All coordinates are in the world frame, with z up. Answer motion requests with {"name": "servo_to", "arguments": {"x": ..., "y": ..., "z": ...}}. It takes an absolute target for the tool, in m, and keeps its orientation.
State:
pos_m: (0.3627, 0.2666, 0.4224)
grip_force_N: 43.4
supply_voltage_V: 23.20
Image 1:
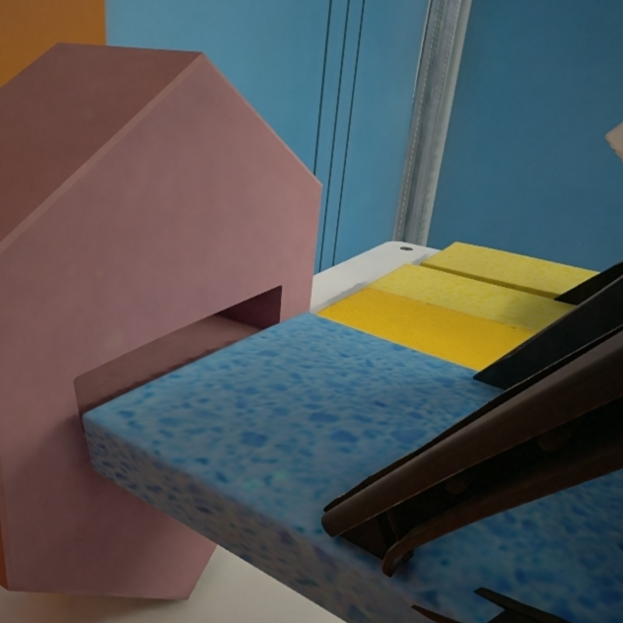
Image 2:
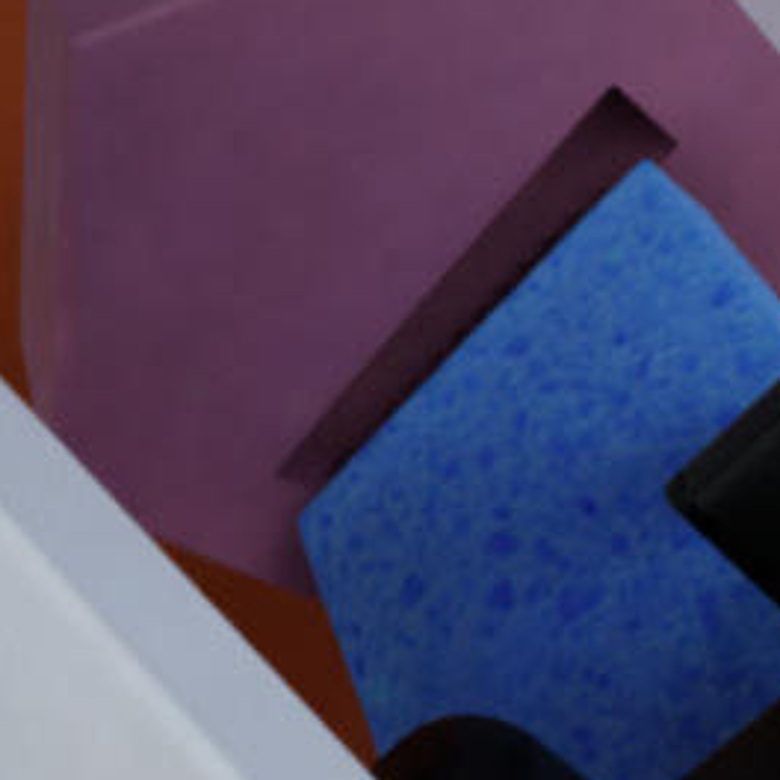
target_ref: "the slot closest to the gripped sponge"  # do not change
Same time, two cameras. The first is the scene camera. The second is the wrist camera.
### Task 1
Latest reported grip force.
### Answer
43.4 N
